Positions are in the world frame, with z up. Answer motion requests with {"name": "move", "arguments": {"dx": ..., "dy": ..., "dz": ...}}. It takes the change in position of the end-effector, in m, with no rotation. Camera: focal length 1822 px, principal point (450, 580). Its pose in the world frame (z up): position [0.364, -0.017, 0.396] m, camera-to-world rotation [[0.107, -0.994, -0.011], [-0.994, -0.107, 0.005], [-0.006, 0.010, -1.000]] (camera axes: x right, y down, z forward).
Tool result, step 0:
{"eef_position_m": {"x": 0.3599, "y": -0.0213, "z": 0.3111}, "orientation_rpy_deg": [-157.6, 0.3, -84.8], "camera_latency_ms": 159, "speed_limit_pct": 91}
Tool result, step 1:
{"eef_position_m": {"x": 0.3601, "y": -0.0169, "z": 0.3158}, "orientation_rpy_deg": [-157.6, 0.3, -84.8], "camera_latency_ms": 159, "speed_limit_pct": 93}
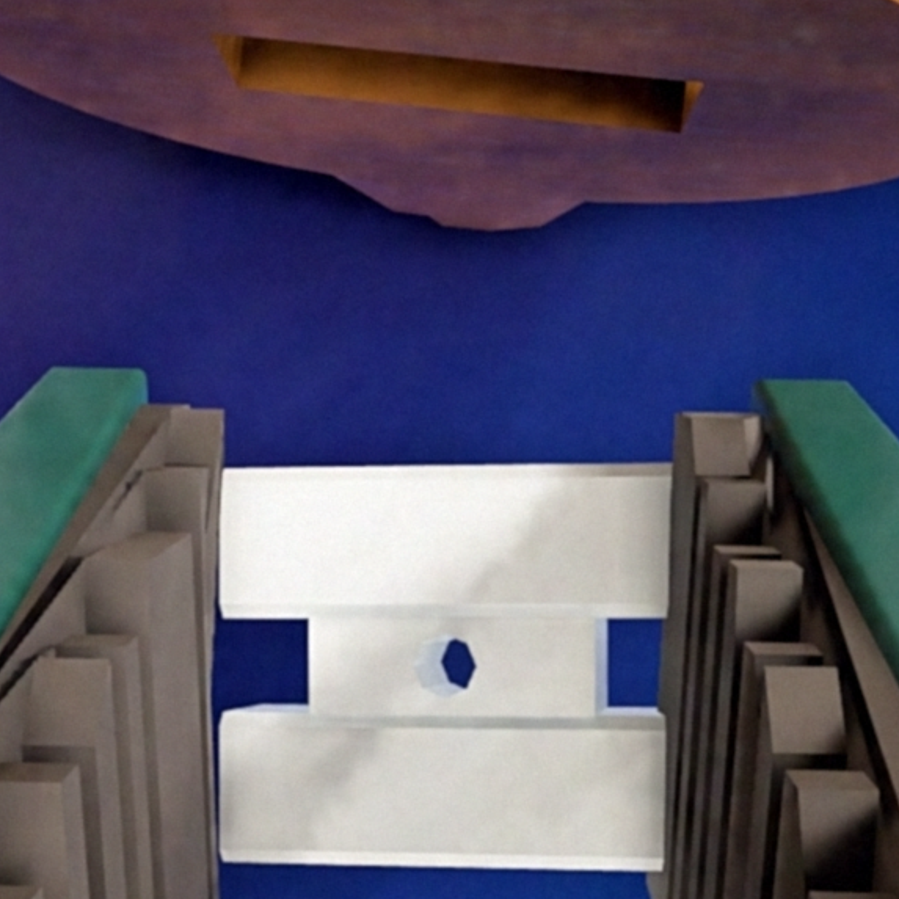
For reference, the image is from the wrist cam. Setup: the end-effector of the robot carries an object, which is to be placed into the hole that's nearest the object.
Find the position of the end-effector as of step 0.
{"x": 0.3599, "y": -0.0213, "z": 0.3111}
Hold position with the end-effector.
{"name": "move", "arguments": {"dx": 0.0000, "dy": 0.0000, "dz": 0.0000}}
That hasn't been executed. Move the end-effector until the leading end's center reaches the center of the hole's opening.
{"name": "move", "arguments": {"dx": 0.0174, "dy": 0.0019, "dz": -0.0001}}
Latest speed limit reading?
93%
